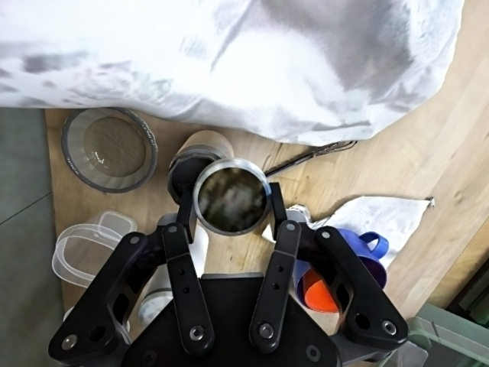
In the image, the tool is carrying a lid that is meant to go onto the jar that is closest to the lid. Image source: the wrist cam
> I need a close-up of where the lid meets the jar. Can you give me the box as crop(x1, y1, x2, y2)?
crop(100, 60, 330, 290)
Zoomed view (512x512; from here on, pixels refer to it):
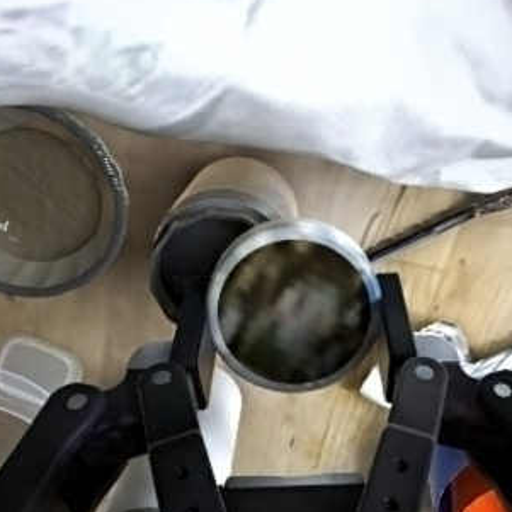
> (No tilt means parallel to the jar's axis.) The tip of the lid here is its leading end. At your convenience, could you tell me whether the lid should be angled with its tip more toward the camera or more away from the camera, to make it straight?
Toward
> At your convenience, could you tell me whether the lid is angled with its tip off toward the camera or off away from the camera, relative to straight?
Away
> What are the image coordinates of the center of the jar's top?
(220, 280)
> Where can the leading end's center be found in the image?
(294, 300)
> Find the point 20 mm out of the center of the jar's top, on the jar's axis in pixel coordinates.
(212, 307)
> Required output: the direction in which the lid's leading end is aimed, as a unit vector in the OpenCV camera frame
[-0.07, -0.32, 0.95]
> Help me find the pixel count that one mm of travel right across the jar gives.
2.9
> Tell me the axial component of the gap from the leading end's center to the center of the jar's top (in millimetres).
15.3
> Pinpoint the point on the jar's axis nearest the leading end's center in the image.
(214, 300)
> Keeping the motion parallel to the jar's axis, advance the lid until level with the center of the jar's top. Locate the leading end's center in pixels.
(294, 280)
